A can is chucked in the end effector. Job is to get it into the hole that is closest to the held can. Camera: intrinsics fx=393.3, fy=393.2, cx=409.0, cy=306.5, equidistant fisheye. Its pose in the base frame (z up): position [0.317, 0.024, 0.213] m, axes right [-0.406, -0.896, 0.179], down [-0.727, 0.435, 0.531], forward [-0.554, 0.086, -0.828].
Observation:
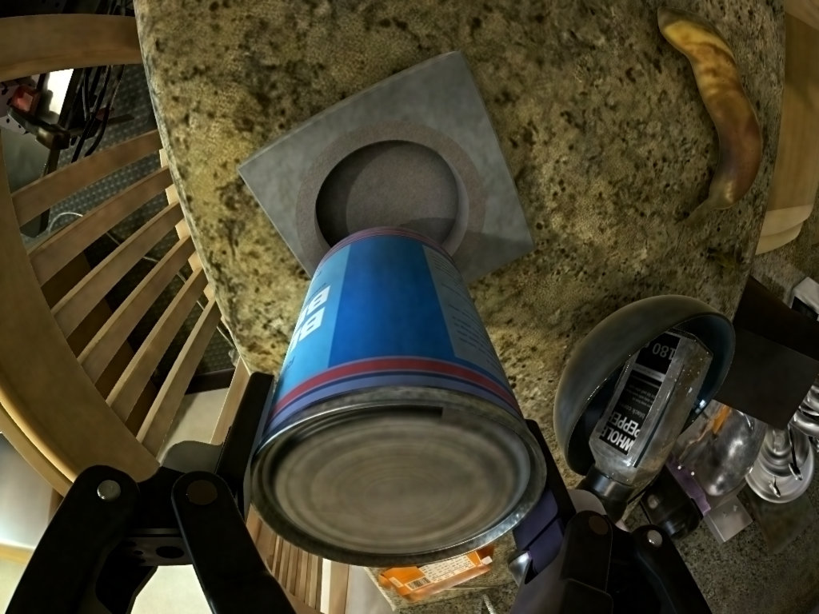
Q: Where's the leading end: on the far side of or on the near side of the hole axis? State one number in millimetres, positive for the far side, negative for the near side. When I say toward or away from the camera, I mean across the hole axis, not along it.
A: 31.8
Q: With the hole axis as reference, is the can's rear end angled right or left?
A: left
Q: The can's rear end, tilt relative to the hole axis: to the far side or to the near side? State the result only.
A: near side
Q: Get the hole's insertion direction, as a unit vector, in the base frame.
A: [0.00, 0.00, -1.00]
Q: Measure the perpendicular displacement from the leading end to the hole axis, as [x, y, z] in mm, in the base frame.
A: [28.9, -19.7, 0.0]
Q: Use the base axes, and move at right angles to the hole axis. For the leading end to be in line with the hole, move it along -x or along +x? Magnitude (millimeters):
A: 28.9 mm +x
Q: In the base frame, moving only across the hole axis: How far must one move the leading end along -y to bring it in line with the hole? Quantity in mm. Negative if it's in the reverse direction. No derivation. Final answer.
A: 19.7
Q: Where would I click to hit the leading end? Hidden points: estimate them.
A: [387, 298]
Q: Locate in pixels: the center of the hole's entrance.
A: [393, 217]
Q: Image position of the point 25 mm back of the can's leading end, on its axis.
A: [388, 325]
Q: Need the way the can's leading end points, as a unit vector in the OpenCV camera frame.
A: [-0.07, -0.47, 0.88]
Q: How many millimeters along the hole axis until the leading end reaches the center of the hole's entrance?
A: 15.2 mm
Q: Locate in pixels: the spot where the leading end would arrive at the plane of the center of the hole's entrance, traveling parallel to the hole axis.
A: [383, 282]
